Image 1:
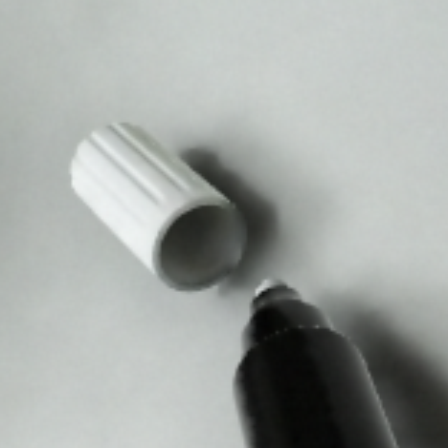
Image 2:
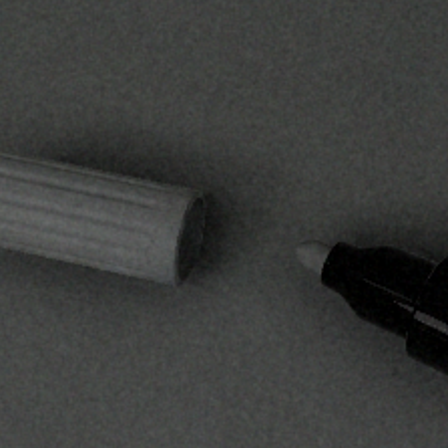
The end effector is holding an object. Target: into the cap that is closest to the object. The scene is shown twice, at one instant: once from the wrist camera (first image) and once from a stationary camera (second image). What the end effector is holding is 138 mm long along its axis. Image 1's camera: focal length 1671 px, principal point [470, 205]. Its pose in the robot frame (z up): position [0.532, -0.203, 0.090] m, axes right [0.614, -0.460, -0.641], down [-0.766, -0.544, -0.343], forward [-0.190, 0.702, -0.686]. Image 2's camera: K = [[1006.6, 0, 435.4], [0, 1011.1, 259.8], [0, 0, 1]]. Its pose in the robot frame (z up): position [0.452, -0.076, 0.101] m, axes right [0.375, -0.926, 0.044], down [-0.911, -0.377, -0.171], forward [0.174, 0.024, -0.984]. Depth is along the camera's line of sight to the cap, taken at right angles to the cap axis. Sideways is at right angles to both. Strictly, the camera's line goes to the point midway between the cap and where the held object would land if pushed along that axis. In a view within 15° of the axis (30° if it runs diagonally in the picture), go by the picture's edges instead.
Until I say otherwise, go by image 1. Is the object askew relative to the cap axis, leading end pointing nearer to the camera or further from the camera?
further
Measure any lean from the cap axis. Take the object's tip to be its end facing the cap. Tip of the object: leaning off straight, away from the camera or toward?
Away
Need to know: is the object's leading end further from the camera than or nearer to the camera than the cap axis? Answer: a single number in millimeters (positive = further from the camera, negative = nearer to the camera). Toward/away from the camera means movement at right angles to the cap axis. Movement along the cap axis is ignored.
0.7
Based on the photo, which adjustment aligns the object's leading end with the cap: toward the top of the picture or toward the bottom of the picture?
down
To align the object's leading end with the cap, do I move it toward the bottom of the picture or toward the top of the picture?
down
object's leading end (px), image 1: [269, 283]
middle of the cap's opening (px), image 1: [201, 246]
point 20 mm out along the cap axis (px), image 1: [276, 315]
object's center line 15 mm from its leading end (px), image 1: [290, 351]
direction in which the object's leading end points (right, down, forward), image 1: [-0.26, -0.48, 0.84]
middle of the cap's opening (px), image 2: [191, 239]
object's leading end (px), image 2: [296, 247]
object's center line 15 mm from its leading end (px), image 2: [391, 288]
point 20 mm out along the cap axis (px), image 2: [334, 269]
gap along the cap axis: 14.1 mm
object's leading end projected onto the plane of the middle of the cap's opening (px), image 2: [196, 226]
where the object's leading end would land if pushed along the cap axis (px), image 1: [216, 236]
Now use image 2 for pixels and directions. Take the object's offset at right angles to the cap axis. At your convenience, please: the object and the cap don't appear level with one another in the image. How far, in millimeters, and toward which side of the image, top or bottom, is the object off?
Toward the top, 1.8 mm
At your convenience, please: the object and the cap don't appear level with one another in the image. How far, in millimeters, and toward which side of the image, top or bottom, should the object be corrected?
Toward the bottom, 1.8 mm
